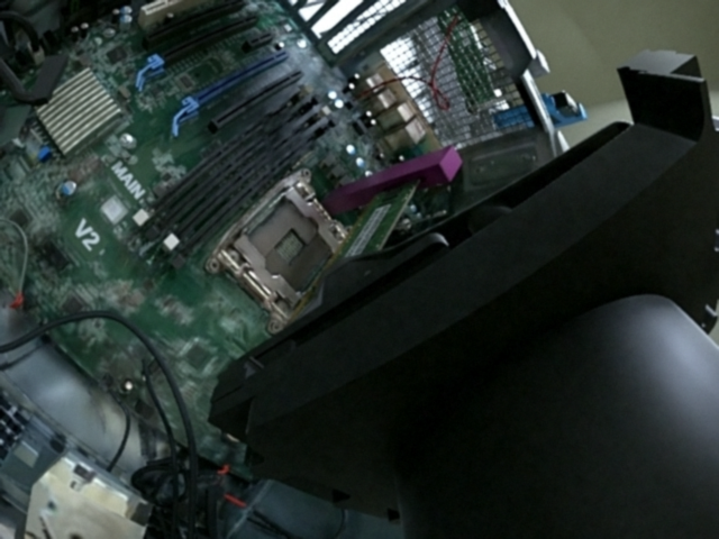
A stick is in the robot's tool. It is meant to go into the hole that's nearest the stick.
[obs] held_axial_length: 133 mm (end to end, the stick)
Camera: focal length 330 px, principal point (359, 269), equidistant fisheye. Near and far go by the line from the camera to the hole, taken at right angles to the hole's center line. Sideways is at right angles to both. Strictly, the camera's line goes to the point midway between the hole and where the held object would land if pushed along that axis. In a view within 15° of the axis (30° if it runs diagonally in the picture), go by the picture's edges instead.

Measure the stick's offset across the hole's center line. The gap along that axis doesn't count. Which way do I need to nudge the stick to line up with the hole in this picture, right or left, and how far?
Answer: Right, 1.6 mm
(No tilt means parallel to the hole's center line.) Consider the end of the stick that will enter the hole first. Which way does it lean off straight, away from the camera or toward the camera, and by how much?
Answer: Away from the camera, 6.0°
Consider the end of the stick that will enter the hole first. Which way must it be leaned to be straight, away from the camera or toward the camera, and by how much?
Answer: Toward the camera, 6.0°
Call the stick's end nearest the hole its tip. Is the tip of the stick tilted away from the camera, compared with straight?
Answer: Yes
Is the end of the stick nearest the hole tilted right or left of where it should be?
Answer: left
